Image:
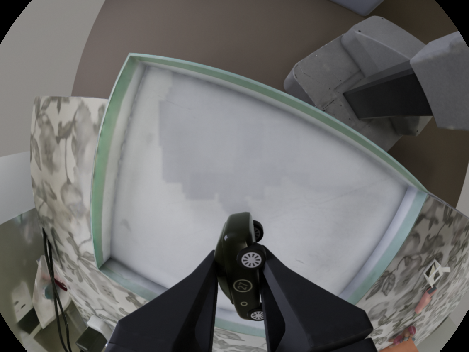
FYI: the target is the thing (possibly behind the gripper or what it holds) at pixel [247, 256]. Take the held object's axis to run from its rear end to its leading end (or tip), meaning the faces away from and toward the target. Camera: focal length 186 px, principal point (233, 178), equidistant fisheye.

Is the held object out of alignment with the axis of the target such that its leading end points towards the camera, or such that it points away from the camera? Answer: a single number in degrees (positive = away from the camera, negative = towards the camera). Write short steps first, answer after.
If it were straight, the held object would be seen about 38° from end-on
It's seen about 37° from end-on
Its rear end leans 38 - 37 = 1° towards the camera, so its leading end points away from the camera
Answer: 1
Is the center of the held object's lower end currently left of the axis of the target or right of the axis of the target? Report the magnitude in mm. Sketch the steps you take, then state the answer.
Leading end at (250, 258), target at (247, 256)
Gap along the axis ≈ 20.0 mm
Pushed straight in, it lands at (250, 242)
Its miss has a component of 3.1 px right
Scale that way ≈ 1.31 px/mm
Offset = 3.1 / 1.31 = 2.4 mm
Answer: 2.4 mm right
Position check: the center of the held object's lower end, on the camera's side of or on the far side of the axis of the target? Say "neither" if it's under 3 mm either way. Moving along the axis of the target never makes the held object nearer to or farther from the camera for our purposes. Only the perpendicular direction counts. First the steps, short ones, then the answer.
Leading end at (250, 258), target at (247, 256)
Gap along the axis ≈ 20.0 mm
Pushed straight in, it lands at (250, 242)
Its miss has a component of 14.1 px towards the camera
Scale that way ≈ 1.04 px/mm
Offset = 14.1 / 1.04 = 13.6 mm
Answer: camera's side
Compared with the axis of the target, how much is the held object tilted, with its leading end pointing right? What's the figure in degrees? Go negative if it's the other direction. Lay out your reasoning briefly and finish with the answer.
Leading end at (250, 258)
30 mm back along its center line: (250, 290)
If it were straight, that would be at (250, 291)
The difference has a component of 0.8 px left
At about 1.91 px/mm, that's 0.8 / 1.91 = 0.4 mm
Its rear end leans asin(0.4 / 30) = 1° that way, so its leading end points right
Answer: 1
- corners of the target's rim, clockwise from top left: (125, 53), (428, 190), (312, 340), (94, 268)
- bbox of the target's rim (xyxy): [94, 53, 428, 340]
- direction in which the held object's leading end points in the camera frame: [0.09, -0.21, 0.97]
